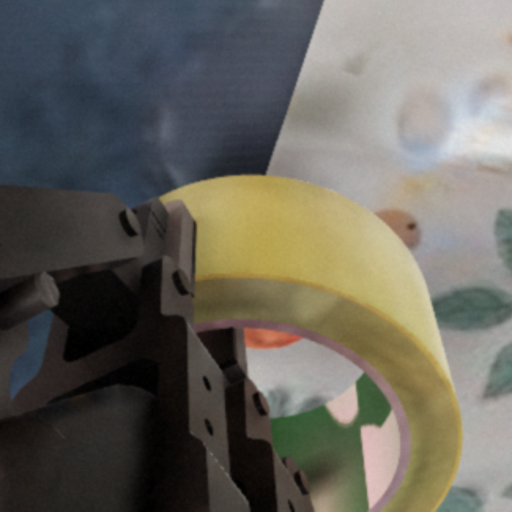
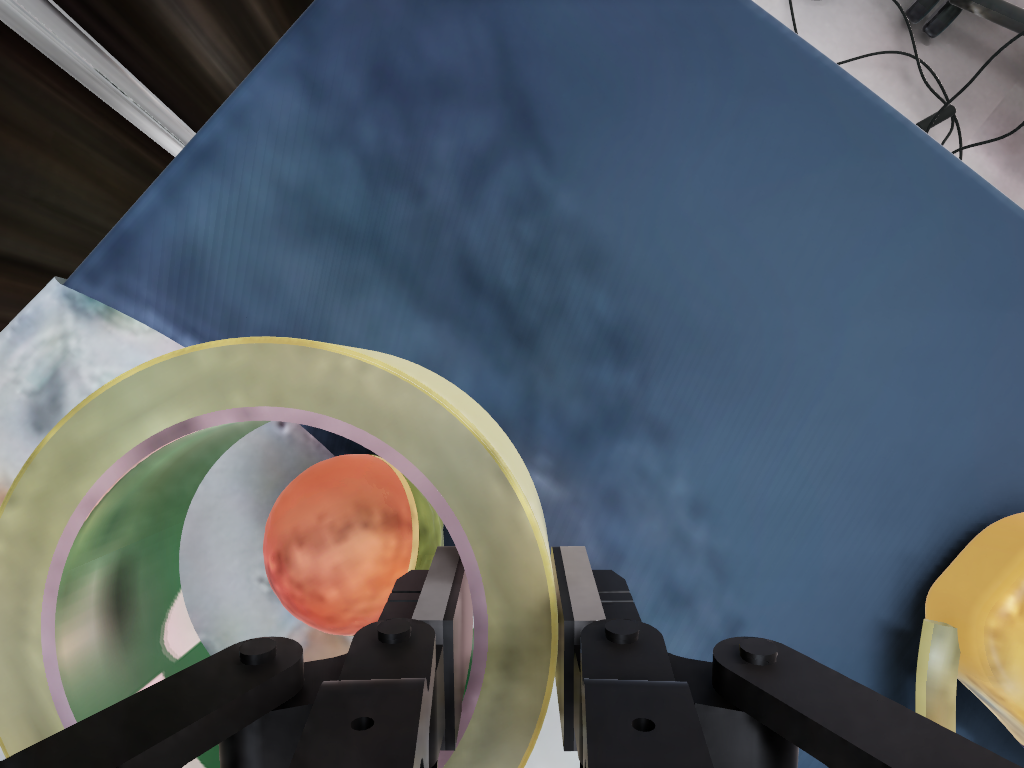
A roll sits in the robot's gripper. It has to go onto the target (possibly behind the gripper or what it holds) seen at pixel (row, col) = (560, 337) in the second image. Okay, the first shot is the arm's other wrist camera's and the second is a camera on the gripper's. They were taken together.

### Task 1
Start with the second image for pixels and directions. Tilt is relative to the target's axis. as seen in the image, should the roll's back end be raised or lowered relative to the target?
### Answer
it should be raised.

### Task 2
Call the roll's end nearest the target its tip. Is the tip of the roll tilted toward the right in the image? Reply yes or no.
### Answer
yes

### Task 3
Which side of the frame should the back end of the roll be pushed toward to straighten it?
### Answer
Right
